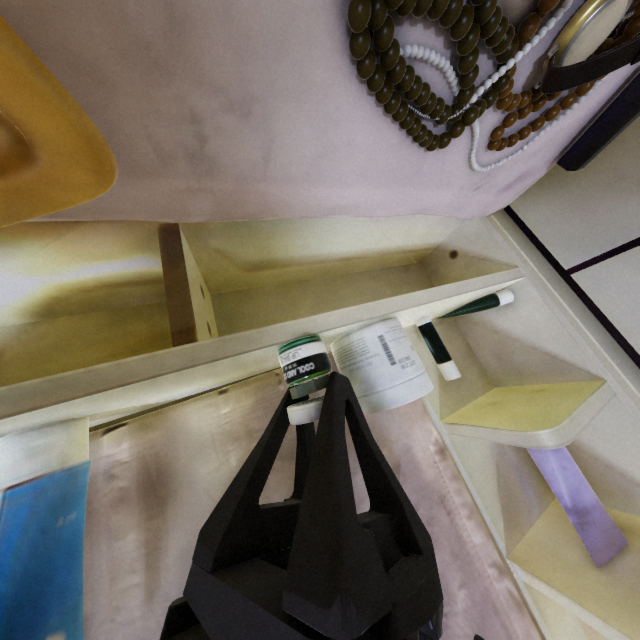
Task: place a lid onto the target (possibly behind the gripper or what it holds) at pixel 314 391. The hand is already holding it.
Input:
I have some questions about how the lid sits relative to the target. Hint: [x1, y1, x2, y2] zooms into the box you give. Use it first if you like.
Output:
[250, 350, 350, 450]
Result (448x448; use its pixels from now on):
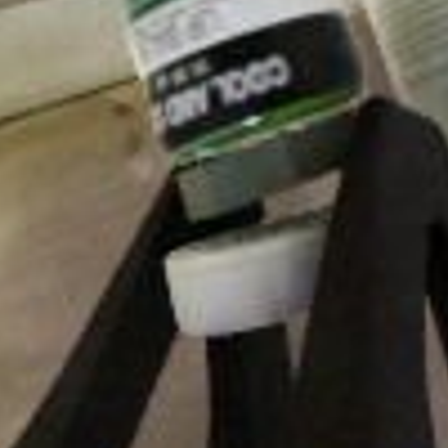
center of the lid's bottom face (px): [287, 221]
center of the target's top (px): [289, 184]
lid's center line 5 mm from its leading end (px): [296, 262]
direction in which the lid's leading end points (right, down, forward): [-0.25, -0.92, 0.31]
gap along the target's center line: 4.3 mm
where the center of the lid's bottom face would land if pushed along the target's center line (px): [276, 189]
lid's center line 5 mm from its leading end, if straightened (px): [299, 260]

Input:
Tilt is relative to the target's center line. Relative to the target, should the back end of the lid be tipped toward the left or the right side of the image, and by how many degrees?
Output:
Toward the right side, 5 degrees

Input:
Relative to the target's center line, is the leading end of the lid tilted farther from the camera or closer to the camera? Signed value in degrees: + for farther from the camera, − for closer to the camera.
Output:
+1

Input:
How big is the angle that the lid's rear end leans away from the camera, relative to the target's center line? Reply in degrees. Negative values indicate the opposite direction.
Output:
-1
